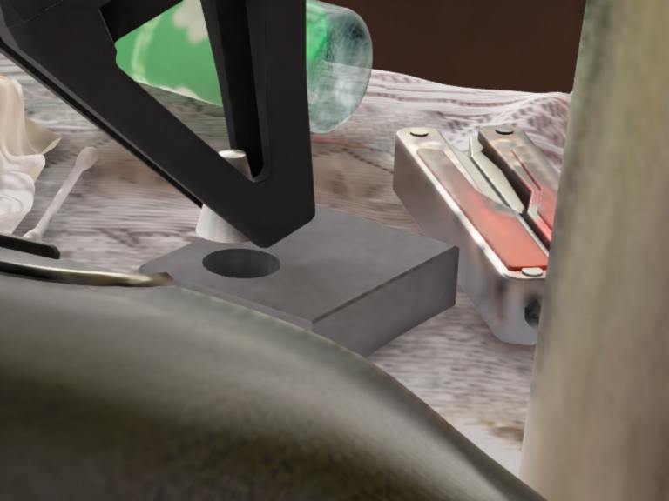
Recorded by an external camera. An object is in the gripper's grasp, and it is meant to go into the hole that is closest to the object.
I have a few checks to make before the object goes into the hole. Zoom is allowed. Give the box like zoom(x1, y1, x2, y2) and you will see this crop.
zoom(120, 100, 350, 330)
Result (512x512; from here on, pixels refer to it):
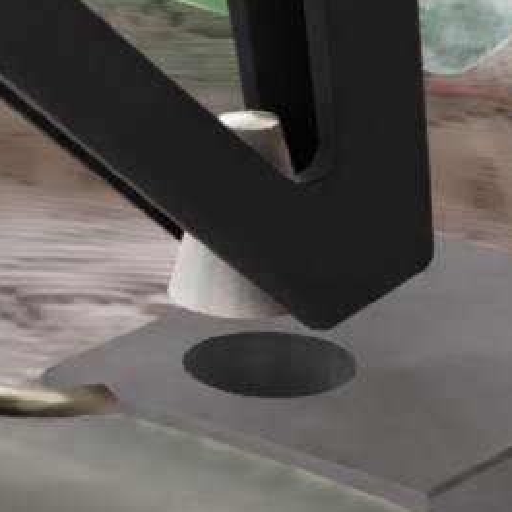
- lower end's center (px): [247, 292]
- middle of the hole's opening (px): [270, 363]
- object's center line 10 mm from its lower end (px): [247, 199]
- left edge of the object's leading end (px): [167, 292]
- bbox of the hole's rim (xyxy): [181, 331, 358, 397]
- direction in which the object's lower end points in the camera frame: [-0.02, 0.93, 0.38]

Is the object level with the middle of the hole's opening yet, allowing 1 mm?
no
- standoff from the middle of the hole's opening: 8.4 mm
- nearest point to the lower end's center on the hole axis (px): [273, 286]
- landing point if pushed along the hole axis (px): [244, 369]

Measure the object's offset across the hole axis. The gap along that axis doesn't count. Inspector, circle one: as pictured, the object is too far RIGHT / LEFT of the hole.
Left

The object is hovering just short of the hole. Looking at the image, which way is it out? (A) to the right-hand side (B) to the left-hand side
B

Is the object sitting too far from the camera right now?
No

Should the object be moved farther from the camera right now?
Yes
